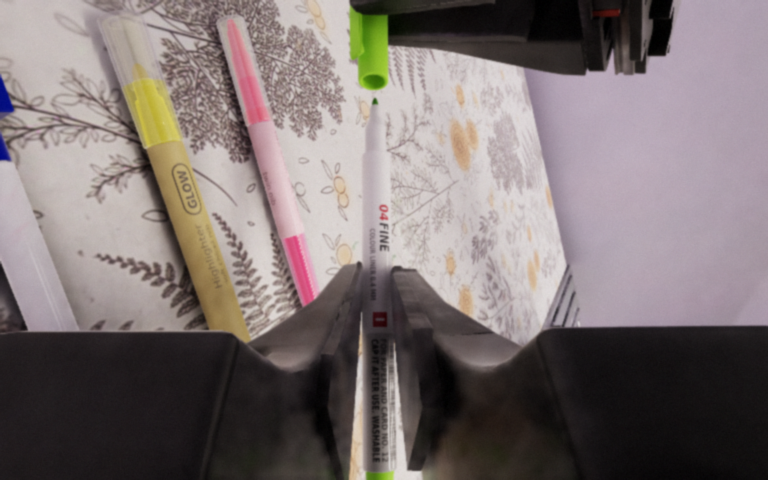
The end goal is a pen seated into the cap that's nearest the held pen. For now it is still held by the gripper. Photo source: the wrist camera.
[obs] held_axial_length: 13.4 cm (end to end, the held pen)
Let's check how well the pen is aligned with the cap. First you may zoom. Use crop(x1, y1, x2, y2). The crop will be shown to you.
crop(320, 30, 450, 160)
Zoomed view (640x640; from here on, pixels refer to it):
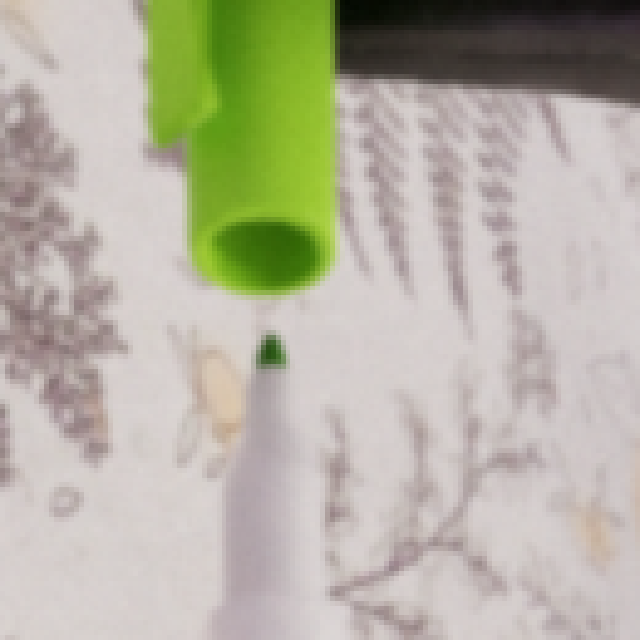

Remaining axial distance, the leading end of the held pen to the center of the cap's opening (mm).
5 mm

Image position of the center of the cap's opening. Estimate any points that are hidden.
(262, 254)

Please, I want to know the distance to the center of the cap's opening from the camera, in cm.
17.6 cm

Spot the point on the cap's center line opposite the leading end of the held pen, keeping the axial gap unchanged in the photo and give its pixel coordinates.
(263, 310)

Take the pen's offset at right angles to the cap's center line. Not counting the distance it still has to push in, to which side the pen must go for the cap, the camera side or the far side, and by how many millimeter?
To the camera side, 3 mm.

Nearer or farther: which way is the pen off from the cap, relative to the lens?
Farther

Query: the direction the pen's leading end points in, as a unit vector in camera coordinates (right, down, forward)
[-0.02, -0.97, 0.26]

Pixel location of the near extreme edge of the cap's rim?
(262, 219)

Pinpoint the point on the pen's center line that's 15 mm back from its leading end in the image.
(273, 515)

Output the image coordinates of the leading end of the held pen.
(271, 335)

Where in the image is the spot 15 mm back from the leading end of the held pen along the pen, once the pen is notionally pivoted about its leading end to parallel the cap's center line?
(273, 514)

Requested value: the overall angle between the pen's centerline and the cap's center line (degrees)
0
